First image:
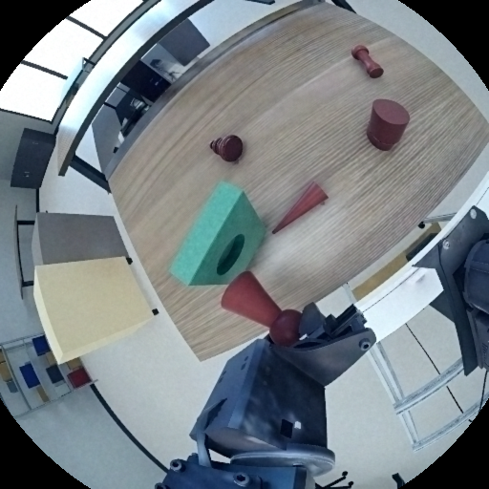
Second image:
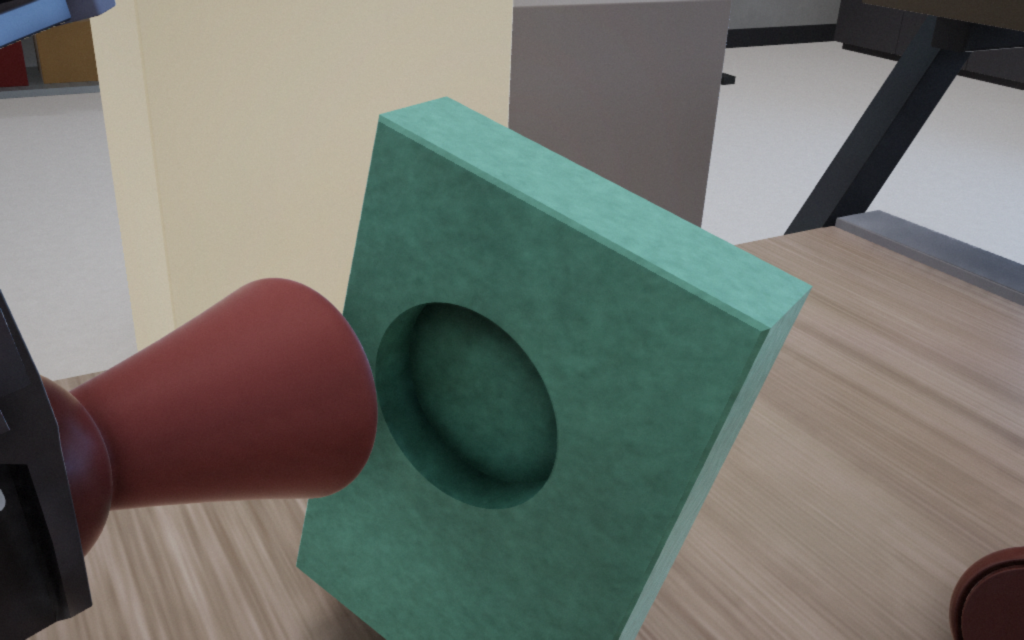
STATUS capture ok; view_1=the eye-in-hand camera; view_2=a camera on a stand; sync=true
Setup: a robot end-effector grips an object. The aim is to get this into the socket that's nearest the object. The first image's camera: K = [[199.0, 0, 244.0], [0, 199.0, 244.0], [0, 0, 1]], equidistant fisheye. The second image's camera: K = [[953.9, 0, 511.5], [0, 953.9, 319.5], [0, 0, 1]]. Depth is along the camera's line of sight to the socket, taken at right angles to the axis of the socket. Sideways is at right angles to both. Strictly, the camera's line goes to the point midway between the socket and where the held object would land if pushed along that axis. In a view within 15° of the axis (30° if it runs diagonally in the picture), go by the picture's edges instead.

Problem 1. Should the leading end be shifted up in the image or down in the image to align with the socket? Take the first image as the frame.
up
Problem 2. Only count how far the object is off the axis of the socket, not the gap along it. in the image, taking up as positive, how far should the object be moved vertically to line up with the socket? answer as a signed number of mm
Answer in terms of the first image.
+22.2 mm
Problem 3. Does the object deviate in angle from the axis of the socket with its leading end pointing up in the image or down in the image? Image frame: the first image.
up
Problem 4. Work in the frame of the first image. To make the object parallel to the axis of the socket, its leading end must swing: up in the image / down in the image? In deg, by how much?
4 deg down
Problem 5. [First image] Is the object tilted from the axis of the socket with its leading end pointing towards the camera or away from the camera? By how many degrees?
7 deg away
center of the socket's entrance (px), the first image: [231, 255]
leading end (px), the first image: [235, 289]
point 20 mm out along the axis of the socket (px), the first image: [251, 267]
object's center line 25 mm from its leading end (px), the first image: [259, 306]
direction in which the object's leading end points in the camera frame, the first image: [-0.77, -0.48, 0.42]
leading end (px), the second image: [299, 385]
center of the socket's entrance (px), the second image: [461, 408]
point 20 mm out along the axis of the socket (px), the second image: [387, 459]
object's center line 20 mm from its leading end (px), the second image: [204, 419]
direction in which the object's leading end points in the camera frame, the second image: [0.55, -0.21, 0.81]
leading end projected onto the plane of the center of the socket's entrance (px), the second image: [367, 348]
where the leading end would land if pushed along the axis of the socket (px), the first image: [218, 277]
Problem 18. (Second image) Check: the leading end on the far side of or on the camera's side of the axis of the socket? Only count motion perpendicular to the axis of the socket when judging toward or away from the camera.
far side
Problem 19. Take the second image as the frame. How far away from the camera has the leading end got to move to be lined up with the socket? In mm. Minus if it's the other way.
-13.0
